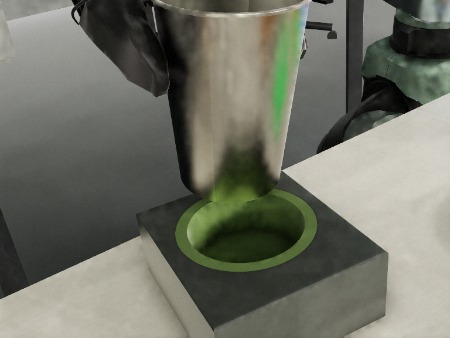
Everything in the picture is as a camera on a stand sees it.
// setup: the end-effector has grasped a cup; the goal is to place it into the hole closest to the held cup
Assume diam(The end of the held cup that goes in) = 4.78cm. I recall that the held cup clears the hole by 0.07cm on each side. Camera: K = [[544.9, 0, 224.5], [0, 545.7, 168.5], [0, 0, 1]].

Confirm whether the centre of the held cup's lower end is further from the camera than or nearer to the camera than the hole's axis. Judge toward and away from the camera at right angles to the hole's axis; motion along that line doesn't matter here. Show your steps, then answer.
Bottom at (230, 174), hole at (245, 224)
Gap along the axis ≈ 9.8 mm
Pushed straight in, it lands at (232, 193)
Its miss has a component of 32.5 px further from the camera
Scale that way ≈ 1.28 px/mm
Offset = 32.5 / 1.28 = 25.4 mm
Answer: Further
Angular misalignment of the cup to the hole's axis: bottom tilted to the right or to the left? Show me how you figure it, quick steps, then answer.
Bottom at (230, 174)
50 mm back along its center line: (230, 70)
If it were straight, that would be at (217, 68)
The difference has a component of 12.7 px to the right
At about 2.48 px/mm, that's 12.7 / 2.48 = 5.1 mm
Its tail end leans asin(5.1 / 50) = 6° that way, so its bottom points to the left
Answer: Left
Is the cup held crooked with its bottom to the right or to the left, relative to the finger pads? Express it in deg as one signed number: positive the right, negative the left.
-1
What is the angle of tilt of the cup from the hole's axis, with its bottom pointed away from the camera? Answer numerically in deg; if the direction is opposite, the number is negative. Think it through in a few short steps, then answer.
Bottom at (230, 174)
50 mm back along its center line: (230, 70)
If it were straight, that would be at (217, 68)
The difference has a component of 2.5 px nearer to the camera
At about 0.84 px/mm, that's 2.5 / 0.84 = 3.0 mm
Its tail end leans asin(3.0 / 50) = 3° that way, so its bottom points further from the camera
Answer: 3
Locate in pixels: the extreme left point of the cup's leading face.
(180, 176)
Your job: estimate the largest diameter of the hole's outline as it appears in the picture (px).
118
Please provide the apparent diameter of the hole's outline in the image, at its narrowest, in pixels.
69
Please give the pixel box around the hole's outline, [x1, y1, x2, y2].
[187, 192, 304, 263]
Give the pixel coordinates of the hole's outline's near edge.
(250, 262)
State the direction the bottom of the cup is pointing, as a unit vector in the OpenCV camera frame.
[0.00, 0.84, 0.55]
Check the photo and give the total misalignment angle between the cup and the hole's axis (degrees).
7
